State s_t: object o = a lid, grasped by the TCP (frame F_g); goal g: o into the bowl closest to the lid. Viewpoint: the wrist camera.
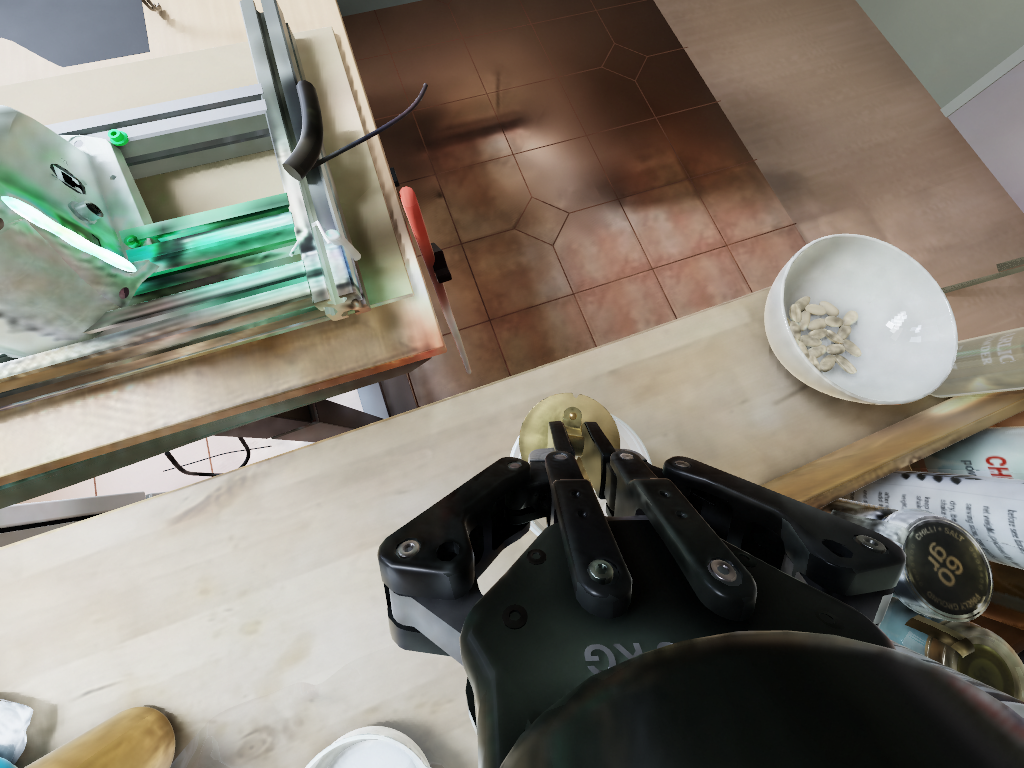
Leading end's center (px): (568, 442)
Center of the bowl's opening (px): (585, 476)
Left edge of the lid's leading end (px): (519, 441)
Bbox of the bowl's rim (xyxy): [518, 410, 652, 549]
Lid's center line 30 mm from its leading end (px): (572, 446)
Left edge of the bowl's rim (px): (518, 476)
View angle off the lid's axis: 6.0°
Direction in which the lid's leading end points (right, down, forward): [0.10, 0.10, 0.99]
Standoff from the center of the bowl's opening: 9.8 mm
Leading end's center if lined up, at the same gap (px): (590, 477)
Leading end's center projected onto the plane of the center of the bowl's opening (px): (565, 442)

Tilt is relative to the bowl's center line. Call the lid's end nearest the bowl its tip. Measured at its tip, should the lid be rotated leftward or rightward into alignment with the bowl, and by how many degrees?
Leftward, 8.7°

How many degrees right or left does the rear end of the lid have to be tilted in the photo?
8.7° right.

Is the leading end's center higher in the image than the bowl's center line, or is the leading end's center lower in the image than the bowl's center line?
Higher

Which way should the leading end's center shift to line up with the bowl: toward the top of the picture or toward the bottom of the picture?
Down

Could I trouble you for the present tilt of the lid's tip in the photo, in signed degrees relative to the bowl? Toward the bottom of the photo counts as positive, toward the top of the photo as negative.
-6.6°

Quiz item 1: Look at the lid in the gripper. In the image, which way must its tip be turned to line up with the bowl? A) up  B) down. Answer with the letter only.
B
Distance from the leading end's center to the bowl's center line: 23.9 mm
